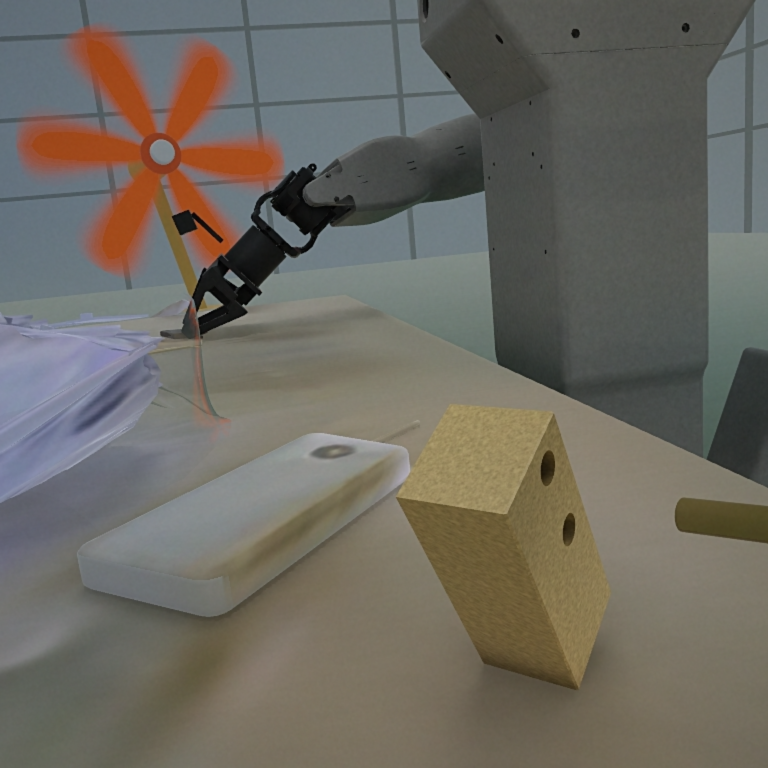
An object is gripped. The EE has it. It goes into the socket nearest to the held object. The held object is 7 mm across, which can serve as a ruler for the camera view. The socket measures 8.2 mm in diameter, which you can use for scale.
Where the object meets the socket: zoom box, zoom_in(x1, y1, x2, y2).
zoom_in(428, 380, 768, 720)
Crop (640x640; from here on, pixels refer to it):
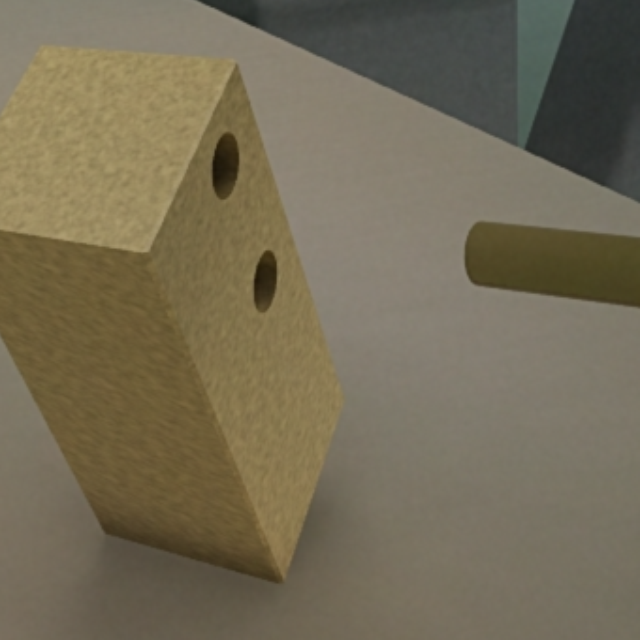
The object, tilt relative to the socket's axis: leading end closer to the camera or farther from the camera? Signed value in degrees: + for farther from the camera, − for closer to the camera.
11
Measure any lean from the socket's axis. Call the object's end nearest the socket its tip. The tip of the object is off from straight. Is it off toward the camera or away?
away
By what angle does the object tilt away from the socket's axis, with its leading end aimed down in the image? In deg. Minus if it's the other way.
1
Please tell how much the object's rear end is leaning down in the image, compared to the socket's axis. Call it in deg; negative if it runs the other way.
-1
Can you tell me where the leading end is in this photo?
[477, 253]
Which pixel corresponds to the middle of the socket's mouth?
[225, 166]
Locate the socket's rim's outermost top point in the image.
[229, 132]
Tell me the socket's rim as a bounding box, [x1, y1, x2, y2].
[211, 132, 239, 200]
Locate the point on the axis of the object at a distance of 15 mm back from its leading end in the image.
[623, 270]
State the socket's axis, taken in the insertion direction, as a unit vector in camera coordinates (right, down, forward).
[-0.82, -0.05, 0.57]
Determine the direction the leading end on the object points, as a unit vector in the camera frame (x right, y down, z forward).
[-0.70, 0.01, 0.71]
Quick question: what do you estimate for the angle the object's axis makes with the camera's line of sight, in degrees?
66°
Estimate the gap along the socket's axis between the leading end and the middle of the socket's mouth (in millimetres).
30 mm
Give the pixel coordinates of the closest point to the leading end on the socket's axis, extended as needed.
[483, 196]
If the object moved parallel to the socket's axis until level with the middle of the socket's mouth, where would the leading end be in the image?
[218, 216]
